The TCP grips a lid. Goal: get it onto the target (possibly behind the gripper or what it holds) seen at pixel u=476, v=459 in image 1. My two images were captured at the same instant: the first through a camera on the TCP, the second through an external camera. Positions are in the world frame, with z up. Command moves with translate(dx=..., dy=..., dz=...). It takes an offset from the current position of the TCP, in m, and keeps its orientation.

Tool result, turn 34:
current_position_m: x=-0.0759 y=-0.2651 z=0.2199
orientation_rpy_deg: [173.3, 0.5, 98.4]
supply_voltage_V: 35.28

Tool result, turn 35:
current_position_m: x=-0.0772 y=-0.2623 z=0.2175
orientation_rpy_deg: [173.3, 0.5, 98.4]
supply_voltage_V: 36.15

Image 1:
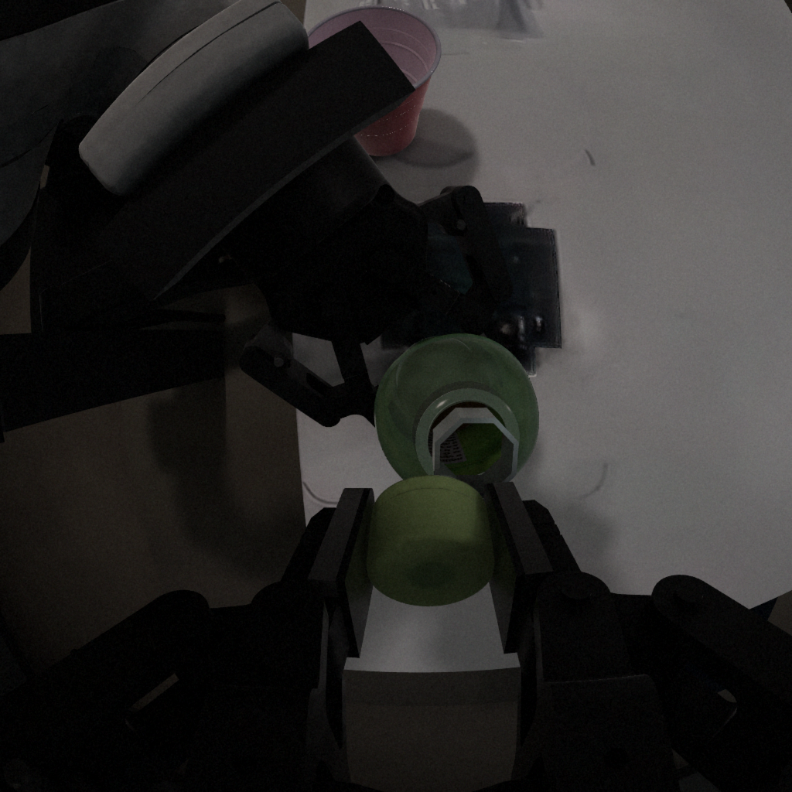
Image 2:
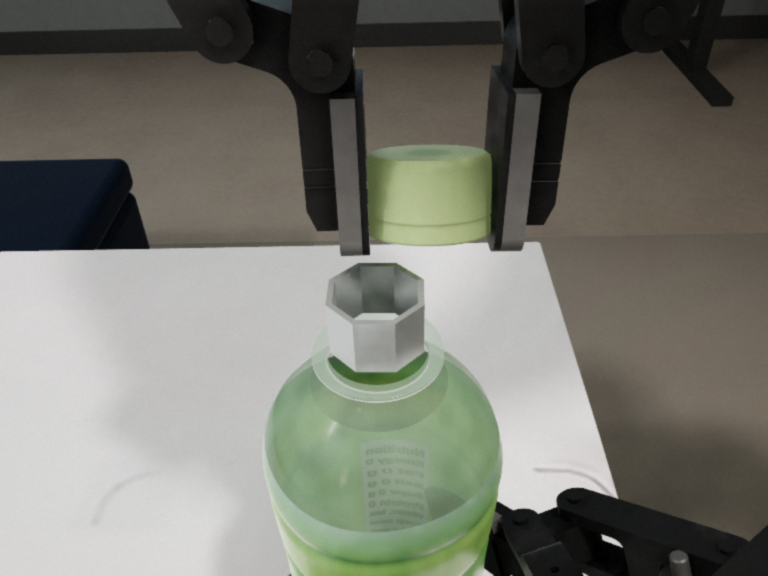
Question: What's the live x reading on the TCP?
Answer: -0.0772 m
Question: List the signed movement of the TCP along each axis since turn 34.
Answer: x=-0.0013 y=0.0028 z=-0.0024
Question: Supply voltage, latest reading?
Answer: 36.15 V
